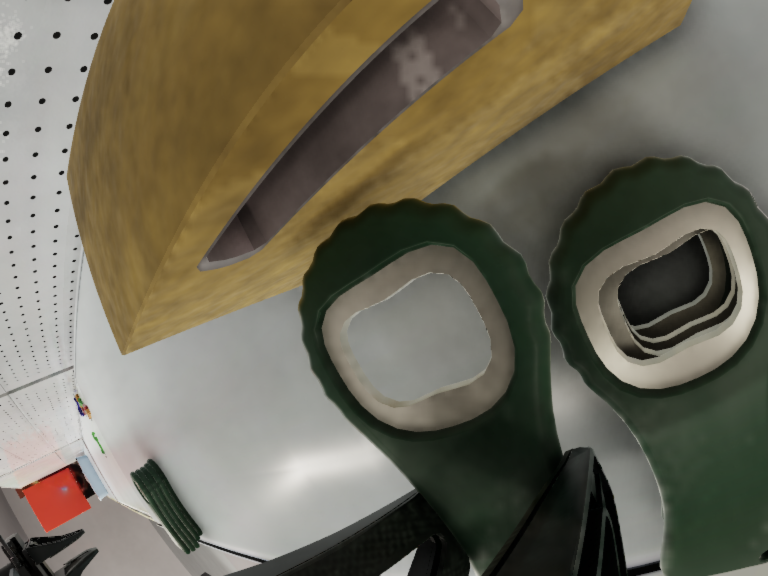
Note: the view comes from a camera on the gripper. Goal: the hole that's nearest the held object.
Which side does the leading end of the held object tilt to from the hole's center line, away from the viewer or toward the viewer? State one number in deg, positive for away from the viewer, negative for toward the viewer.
2
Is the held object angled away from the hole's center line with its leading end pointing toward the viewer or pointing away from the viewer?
away
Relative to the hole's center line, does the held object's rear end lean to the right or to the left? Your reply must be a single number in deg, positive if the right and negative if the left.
0
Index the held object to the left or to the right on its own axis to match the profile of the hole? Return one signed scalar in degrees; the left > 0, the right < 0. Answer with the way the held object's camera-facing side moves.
5
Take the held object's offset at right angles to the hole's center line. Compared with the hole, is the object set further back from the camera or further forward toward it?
Further back
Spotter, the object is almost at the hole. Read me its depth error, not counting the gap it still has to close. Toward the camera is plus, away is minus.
-21.9 mm
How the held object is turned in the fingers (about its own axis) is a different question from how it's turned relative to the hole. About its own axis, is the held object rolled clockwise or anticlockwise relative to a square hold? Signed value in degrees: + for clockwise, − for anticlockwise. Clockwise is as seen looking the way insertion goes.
5
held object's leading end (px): (342, 221)
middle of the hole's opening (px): (323, 153)
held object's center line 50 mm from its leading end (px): (486, 464)
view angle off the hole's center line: 65°
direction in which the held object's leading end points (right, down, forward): [-0.51, -0.86, 0.07]
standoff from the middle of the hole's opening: 2.8 mm
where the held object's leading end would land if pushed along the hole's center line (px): (334, 208)
